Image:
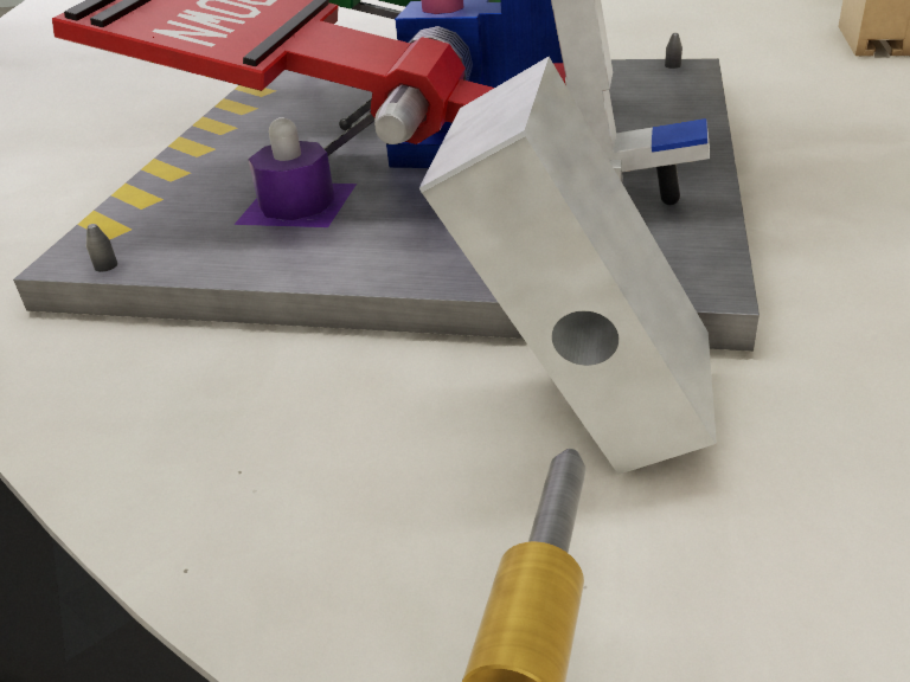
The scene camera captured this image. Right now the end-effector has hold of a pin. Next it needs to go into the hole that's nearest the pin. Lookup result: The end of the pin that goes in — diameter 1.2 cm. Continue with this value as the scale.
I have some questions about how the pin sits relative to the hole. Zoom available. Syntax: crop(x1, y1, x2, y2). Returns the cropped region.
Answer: crop(420, 222, 880, 682)
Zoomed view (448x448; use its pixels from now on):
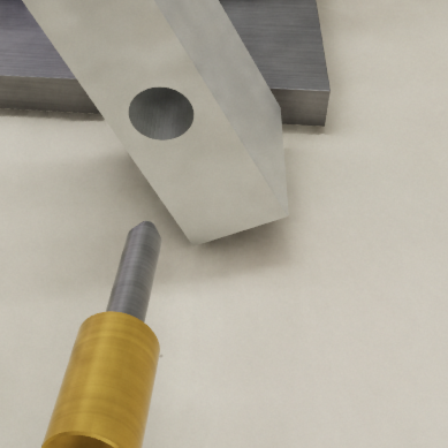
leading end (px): (147, 227)
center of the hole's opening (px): (160, 114)
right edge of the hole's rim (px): (193, 118)
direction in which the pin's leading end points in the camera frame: [0.26, -0.45, 0.85]
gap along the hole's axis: 34 mm
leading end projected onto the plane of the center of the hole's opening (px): (161, 114)
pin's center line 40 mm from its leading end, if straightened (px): (122, 429)

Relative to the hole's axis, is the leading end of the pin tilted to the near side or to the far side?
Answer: far side

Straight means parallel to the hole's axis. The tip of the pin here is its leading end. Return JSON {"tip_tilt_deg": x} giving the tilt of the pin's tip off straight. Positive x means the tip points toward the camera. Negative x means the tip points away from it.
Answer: {"tip_tilt_deg": -8}
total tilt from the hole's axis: 9°
